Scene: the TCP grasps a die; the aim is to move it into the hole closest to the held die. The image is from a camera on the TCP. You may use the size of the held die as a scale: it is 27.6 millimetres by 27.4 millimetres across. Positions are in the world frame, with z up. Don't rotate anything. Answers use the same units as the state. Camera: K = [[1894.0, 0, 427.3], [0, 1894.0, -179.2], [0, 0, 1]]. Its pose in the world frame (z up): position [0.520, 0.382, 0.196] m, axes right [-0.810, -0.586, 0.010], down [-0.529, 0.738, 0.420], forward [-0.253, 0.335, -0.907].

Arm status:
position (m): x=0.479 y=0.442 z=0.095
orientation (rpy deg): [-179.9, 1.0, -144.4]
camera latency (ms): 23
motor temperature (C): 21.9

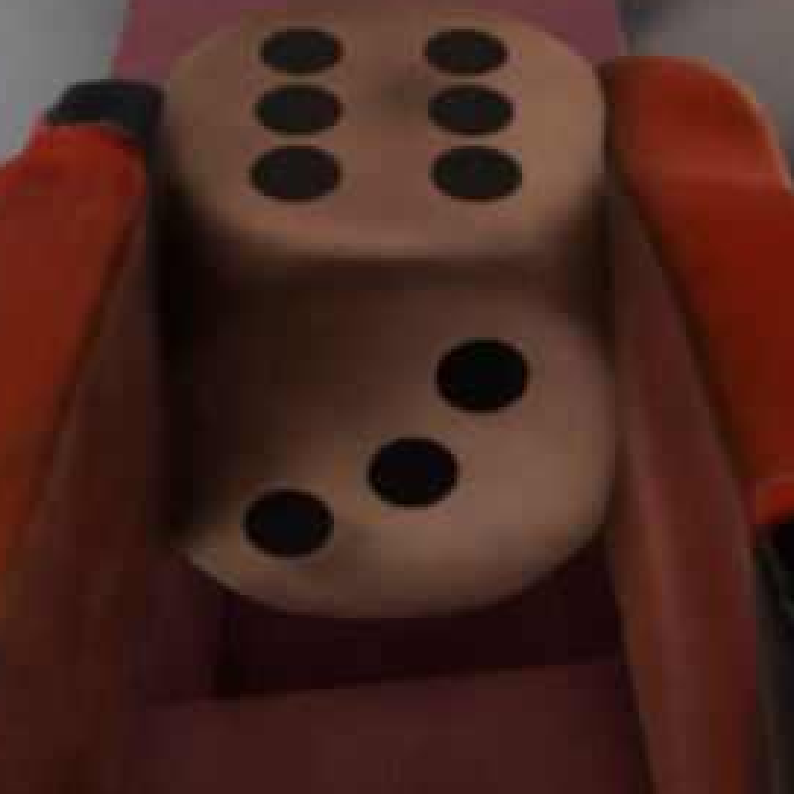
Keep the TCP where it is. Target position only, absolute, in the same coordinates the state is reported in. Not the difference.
x=0.479 y=0.442 z=0.095
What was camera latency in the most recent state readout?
23 ms
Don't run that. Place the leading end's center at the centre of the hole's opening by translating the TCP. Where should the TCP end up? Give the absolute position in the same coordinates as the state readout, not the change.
x=0.476 y=0.445 z=0.095
